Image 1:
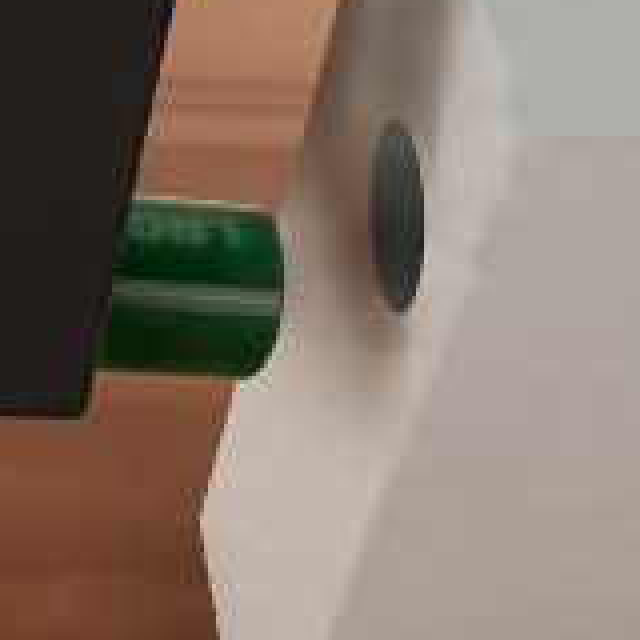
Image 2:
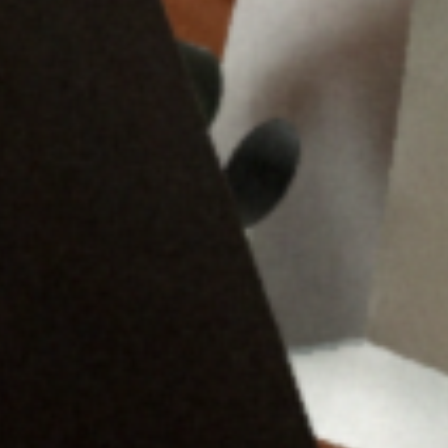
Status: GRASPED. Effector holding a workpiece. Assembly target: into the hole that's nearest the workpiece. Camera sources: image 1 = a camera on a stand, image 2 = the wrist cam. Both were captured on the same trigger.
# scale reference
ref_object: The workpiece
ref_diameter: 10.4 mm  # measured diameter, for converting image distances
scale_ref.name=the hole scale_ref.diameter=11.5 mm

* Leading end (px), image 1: (256,293)
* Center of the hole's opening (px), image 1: (396,216)
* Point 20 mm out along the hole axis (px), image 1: (59,226)
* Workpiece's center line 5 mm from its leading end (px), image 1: (177,287)
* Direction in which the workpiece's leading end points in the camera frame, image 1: [0.94, 0.08, 0.32]
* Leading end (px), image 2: (191,101)
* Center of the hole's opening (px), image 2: (256,173)
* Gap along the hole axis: 8.0 mm
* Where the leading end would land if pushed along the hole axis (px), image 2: (253,134)
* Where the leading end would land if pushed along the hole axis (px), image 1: (386,288)
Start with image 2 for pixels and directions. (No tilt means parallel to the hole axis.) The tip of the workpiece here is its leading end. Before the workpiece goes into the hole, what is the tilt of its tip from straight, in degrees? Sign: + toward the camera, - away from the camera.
-5.2°
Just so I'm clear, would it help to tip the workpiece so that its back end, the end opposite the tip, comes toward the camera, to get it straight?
No
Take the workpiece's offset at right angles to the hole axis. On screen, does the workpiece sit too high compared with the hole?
Yes
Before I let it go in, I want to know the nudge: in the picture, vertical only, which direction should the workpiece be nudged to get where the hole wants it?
Down
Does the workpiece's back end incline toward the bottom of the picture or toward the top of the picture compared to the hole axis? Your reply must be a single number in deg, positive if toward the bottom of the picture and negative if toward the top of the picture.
+8.9
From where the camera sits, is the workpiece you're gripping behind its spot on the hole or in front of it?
Behind
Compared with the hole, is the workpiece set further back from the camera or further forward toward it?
Further back
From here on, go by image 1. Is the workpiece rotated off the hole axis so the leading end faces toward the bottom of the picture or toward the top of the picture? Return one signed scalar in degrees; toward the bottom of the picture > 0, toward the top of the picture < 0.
+6.2
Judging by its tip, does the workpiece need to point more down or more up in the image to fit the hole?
up
